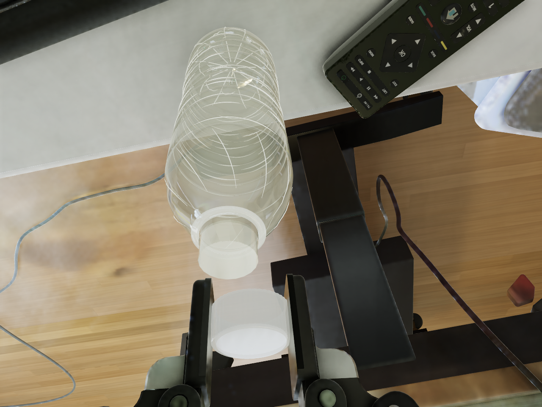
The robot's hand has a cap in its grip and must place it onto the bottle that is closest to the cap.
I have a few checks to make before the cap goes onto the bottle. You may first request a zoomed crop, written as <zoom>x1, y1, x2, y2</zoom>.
<zoom>150, 200, 330, 380</zoom>
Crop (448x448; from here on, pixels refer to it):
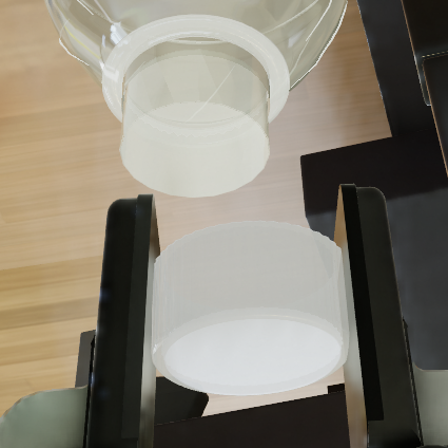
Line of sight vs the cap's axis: 62°

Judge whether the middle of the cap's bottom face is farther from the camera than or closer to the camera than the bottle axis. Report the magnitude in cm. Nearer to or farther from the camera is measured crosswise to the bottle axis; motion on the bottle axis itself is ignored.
Farther, 0.49 cm
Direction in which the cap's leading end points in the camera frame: [-0.07, -0.73, 0.68]

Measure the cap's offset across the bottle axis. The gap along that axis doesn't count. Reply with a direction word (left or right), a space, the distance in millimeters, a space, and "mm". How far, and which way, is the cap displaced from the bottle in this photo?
right 8.3 mm

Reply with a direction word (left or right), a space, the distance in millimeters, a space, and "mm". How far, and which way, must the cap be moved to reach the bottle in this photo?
left 8.3 mm

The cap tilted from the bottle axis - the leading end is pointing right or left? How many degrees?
0°
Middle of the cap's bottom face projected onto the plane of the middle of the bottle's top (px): [246, 170]
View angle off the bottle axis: 50°

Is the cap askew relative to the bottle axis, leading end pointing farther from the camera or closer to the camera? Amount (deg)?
Closer, 5°
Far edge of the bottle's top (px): [196, 198]
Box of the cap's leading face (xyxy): [151, 219, 346, 315]
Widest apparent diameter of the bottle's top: 149 px
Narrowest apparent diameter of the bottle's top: 96 px
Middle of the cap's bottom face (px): [249, 270]
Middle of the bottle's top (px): [195, 152]
